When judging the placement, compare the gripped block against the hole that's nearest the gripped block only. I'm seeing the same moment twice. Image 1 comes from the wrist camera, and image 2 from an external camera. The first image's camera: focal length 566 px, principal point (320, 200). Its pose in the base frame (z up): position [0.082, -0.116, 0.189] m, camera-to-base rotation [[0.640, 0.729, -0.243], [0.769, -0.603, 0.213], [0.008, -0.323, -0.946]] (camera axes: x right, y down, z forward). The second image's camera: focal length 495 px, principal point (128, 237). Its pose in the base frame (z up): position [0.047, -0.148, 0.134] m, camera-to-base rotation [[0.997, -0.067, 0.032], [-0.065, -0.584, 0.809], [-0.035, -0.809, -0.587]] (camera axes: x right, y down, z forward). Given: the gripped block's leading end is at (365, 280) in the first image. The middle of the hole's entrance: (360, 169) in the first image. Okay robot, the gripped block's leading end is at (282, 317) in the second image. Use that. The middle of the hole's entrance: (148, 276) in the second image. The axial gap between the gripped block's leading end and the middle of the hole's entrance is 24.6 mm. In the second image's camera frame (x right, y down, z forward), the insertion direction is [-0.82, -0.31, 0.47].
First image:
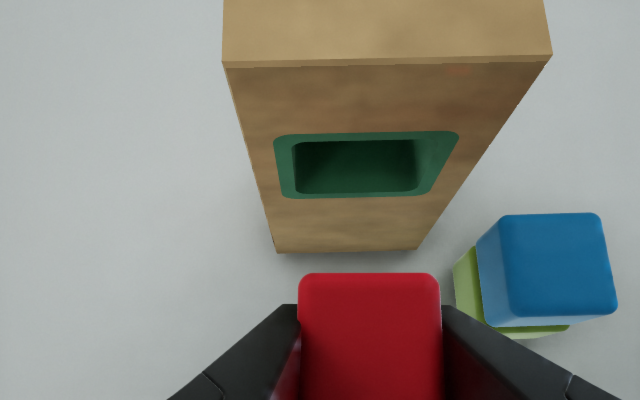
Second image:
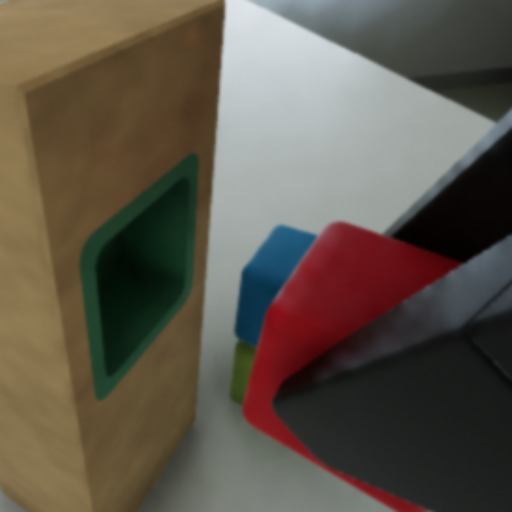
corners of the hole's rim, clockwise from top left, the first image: (290, 142), (441, 138), (415, 191), (295, 194)
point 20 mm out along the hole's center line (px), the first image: (365, 260)
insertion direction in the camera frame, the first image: [-0.03, -0.95, 0.32]
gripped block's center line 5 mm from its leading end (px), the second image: (313, 332)
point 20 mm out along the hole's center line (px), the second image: (252, 318)
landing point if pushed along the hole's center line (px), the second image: (146, 263)
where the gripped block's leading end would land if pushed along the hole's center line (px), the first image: (359, 163)
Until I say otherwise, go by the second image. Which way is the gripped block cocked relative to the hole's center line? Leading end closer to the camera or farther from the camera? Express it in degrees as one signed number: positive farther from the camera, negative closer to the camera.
-1
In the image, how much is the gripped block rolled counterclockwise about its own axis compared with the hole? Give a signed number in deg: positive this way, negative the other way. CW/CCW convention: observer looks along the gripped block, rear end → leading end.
+2
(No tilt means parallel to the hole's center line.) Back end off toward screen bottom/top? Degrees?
Toward screen bottom, 4°
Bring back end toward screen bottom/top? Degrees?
Toward screen top, 4°
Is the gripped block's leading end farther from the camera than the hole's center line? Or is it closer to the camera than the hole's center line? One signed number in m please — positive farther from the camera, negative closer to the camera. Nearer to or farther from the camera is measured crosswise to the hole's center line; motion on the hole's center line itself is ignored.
-0.003
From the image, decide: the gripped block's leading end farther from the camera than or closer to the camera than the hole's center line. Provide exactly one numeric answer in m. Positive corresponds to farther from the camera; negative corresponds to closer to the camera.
-0.003
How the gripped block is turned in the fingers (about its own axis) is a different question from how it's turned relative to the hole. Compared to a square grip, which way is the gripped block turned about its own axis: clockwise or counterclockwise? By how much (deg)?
counterclockwise, 2°
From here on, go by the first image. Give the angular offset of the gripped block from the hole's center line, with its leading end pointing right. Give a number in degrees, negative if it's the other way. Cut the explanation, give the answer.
+2
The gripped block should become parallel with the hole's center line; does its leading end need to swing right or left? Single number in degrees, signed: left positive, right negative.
+2
